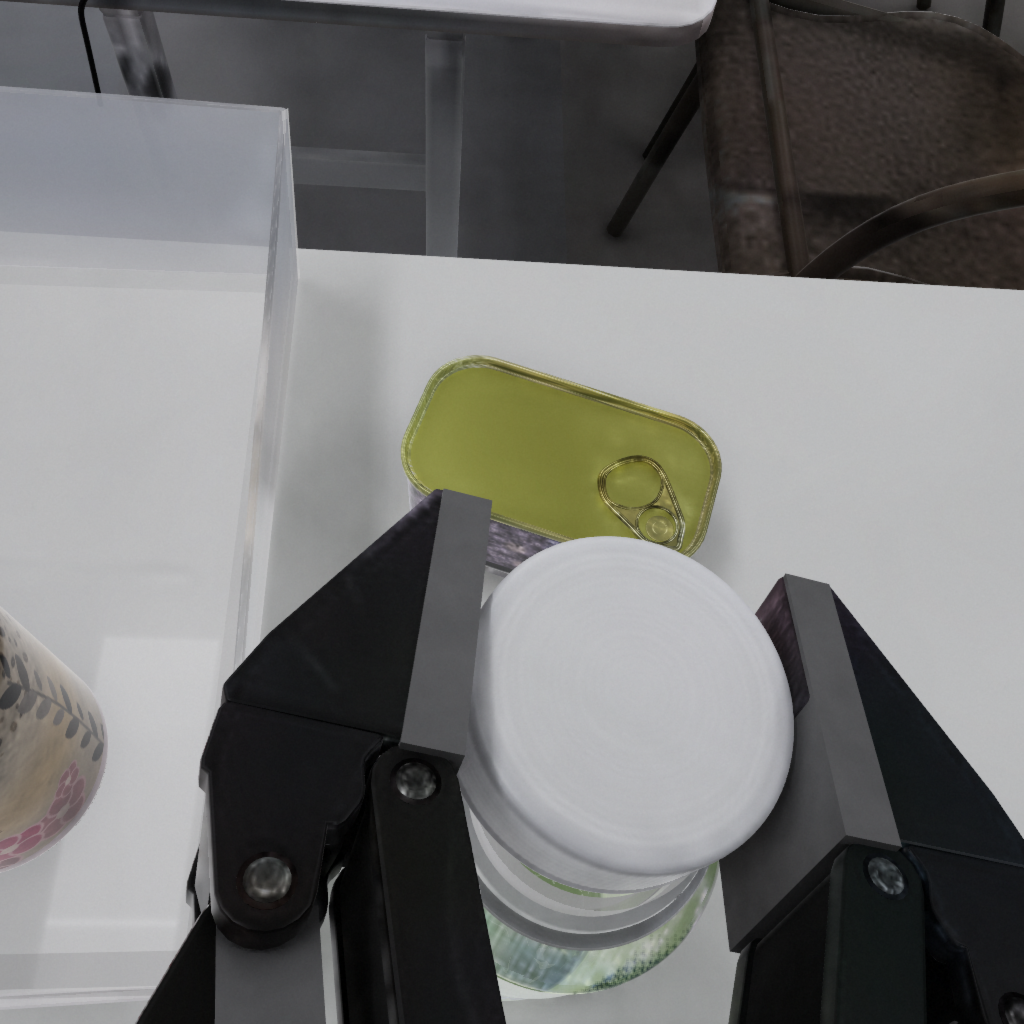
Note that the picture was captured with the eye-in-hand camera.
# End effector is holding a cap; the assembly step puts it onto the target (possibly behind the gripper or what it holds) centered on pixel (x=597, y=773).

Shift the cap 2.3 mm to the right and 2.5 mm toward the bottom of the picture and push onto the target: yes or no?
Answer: No. Swing the cap's back end 9° to the left, pivoting on its leading end. Then make that move, and guide it straight on.
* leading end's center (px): (602, 719)
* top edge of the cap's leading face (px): (594, 571)
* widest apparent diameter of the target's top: 264 px
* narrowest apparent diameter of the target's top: 247 px
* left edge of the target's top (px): (469, 771)
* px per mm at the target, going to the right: 7.2
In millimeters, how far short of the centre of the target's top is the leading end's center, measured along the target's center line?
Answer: Hard to tell from nearly end-on: roughly 9 to 23 mm. A look from the side would settle it.
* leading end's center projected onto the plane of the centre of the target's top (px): (580, 754)
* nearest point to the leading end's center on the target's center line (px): (622, 741)
